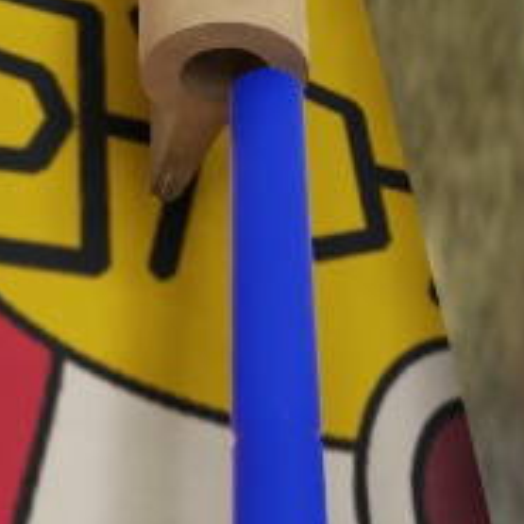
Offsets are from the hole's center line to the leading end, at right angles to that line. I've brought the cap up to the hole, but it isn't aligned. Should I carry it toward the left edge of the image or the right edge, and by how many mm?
The left edge, 3.5 mm
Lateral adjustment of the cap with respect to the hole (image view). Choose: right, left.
Left
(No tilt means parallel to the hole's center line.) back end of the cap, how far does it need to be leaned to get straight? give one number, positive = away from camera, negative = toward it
+5°
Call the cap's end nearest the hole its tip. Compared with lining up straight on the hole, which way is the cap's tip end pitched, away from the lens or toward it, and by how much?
Away from the lens, 5°
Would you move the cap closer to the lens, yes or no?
Yes
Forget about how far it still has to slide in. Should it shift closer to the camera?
Yes
